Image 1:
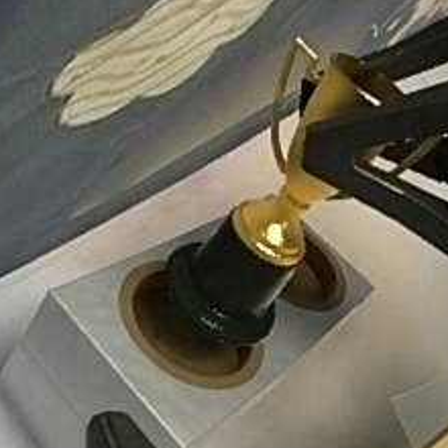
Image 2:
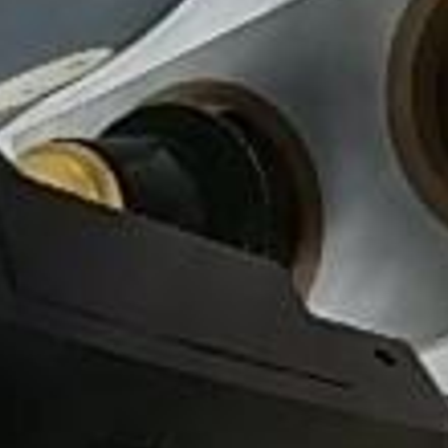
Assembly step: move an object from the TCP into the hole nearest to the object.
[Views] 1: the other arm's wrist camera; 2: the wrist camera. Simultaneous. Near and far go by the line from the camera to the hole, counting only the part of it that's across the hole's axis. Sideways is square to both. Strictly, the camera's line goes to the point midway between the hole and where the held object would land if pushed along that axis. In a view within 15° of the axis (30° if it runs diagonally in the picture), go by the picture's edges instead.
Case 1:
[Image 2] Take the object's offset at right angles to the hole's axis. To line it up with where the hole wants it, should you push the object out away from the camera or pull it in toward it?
Push out

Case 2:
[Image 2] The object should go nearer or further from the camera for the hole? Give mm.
Further, 4.1 mm.

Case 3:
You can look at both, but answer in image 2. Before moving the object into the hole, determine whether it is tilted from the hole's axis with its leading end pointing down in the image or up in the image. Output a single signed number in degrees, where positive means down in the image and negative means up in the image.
-1.7
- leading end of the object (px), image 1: (220, 293)
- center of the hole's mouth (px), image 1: (194, 320)
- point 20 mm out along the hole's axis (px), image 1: (220, 285)
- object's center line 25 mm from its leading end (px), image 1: (257, 246)
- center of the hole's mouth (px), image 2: (191, 228)
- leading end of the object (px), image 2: (164, 223)
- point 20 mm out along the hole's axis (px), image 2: (130, 225)
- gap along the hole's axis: 14.7 mm
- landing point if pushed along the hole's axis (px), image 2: (208, 225)
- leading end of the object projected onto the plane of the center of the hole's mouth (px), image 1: (201, 318)

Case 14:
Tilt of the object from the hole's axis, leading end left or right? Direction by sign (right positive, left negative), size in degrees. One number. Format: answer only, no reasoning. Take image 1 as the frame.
-2.4

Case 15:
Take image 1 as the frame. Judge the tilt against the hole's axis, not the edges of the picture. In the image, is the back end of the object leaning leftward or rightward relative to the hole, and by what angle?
Rightward, 2.4°
